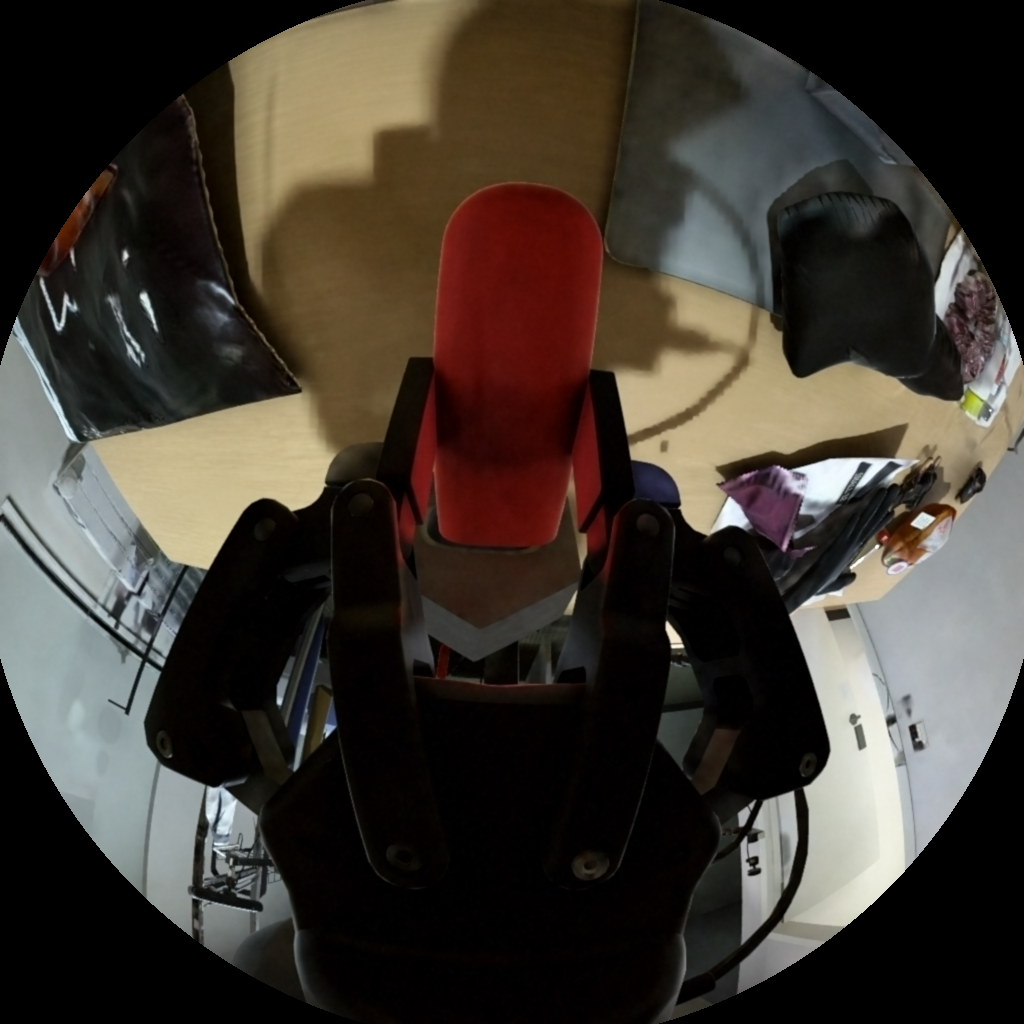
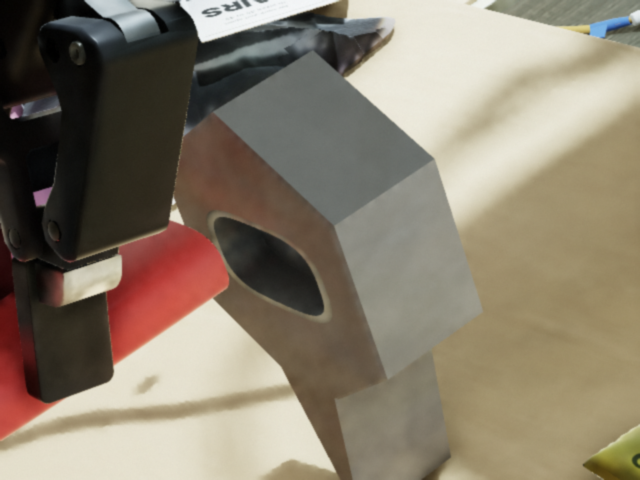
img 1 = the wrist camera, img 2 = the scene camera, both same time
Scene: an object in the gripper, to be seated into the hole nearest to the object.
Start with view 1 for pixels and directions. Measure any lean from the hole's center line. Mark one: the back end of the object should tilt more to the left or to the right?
right
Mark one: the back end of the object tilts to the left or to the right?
left
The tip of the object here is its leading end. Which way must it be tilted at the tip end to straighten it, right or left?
left
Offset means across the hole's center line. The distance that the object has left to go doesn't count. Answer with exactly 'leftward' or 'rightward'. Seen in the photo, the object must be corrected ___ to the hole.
leftward
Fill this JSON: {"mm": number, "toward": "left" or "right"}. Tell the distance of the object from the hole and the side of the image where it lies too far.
{"mm": 6.1, "toward": "right"}
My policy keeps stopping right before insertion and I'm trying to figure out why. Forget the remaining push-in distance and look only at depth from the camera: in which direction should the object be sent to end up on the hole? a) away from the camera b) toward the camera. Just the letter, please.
a
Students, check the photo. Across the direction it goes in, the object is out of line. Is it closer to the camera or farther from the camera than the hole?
Closer
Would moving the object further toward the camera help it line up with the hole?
No
